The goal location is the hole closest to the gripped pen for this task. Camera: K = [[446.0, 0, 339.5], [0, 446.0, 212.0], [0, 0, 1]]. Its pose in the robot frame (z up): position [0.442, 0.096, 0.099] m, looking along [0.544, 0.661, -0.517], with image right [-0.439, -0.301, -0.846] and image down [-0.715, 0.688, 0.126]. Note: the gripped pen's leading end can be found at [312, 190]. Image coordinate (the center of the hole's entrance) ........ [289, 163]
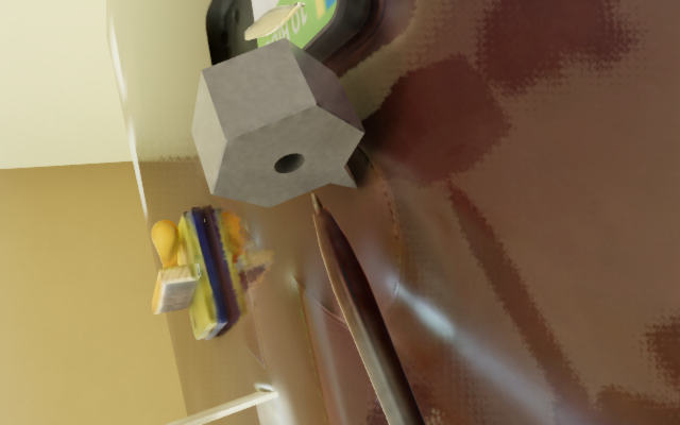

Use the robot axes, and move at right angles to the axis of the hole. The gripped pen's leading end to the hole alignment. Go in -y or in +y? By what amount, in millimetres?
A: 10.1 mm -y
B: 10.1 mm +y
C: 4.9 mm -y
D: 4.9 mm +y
C
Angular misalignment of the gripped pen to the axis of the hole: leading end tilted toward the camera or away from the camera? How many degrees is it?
0 degrees
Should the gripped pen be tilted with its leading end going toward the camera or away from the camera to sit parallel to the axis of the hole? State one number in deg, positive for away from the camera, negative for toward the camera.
0
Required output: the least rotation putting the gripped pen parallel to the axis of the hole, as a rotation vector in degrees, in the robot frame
[0, 0, 1]
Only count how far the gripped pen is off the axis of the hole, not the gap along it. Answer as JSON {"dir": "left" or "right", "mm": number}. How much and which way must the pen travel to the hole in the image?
{"dir": "left", "mm": 3.3}
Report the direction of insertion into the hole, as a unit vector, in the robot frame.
[0.98, -0.20, 0.00]
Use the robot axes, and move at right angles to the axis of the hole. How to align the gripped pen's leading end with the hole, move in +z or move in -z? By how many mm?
+z, 6.9 mm
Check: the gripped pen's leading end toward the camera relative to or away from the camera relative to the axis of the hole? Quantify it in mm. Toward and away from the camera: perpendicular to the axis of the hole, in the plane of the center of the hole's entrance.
away, 7.8 mm
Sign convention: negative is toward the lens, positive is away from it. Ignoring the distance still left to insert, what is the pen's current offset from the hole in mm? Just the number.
7.8
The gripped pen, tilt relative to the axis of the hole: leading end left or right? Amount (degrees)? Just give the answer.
right, 1 degree
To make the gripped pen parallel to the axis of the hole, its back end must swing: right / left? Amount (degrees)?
right, 1 degree
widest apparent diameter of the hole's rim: 32 px
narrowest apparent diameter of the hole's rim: 17 px
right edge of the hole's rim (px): [304, 157]
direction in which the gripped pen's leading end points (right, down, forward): [-0.36, -0.84, 0.40]
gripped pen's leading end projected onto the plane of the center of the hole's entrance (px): [303, 171]
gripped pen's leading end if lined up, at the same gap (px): [297, 183]
